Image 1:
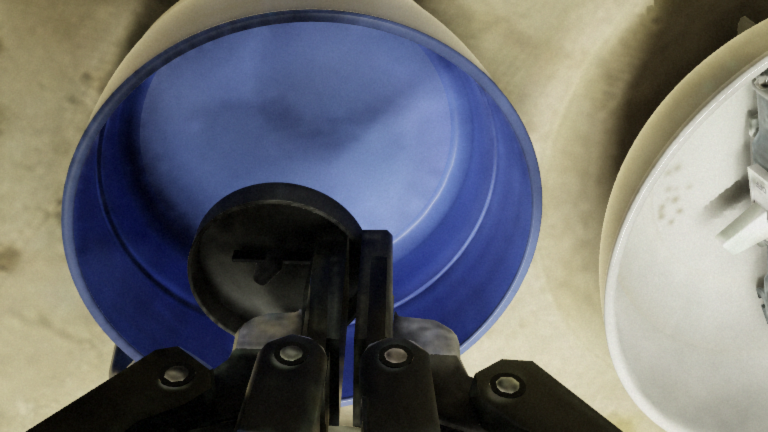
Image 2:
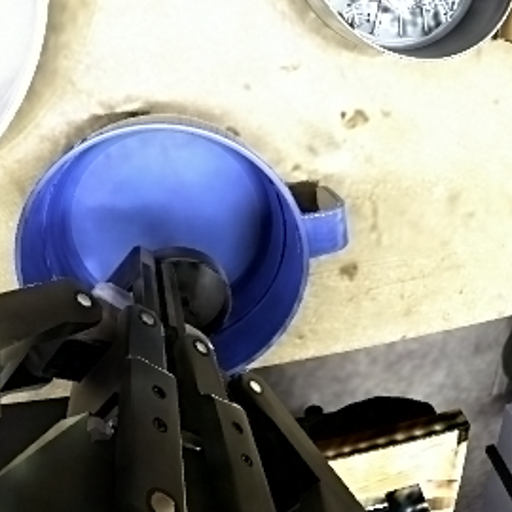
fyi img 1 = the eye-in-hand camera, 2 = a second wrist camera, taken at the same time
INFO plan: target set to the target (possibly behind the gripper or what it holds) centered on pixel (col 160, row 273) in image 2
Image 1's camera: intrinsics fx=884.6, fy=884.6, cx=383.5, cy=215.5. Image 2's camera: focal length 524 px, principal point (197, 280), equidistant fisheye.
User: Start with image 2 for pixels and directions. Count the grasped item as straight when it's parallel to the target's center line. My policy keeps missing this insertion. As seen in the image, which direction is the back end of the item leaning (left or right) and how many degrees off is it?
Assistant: Right, 6.4 degrees
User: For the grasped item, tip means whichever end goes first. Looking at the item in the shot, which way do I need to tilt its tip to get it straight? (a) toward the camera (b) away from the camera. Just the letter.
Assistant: b
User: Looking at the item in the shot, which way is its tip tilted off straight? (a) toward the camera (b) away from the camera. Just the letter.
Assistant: a
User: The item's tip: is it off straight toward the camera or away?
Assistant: Toward, by 5.9°.
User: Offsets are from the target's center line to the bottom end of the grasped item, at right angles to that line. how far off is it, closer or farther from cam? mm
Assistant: farther, 4 mm
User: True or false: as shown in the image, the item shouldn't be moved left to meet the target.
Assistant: False
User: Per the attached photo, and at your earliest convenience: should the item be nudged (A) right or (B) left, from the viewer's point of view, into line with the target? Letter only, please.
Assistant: B
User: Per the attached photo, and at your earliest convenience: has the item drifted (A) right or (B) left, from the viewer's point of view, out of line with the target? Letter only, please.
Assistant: A
